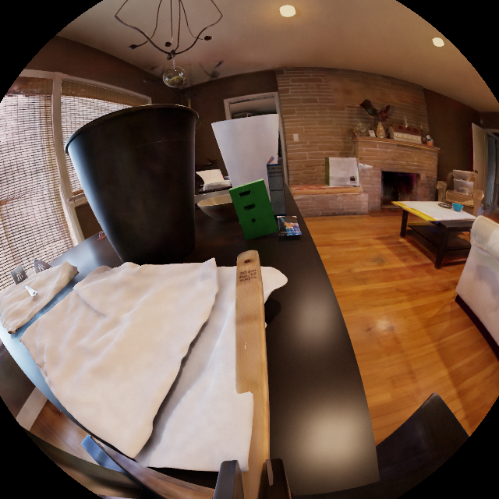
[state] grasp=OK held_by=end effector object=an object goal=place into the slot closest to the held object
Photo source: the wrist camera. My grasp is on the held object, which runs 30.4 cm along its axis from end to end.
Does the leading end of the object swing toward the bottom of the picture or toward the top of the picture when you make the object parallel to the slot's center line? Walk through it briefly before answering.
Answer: Leading end at (247, 253)
50 mm back along its center line: (249, 283)
If it were straight, that would be at (247, 280)
The difference has a component of 3.3 px toward the bottom of the picture
At about 0.99 px/mm, that's 3.3 / 0.99 = 3.3 mm
Its tail end leans asin(3.3 / 50) = 4° that way, so its leading end points toward the top of the picture
=> Down

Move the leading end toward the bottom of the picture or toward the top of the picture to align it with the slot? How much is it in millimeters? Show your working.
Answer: Leading end at (247, 253), slot at (249, 207)
Gap along the axis ≈ 199.7 mm
Pushed straight in, it lands at (247, 208)
Its miss has a component of 1.6 px toward the bottom of the picture
Scale that way ≈ 0.49 px/mm
Offset = 1.6 / 0.49 = 3.3 mm
=> Up, 3.3 mm

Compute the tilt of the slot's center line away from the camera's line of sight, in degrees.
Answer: 13°

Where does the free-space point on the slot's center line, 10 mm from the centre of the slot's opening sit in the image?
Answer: (249, 208)
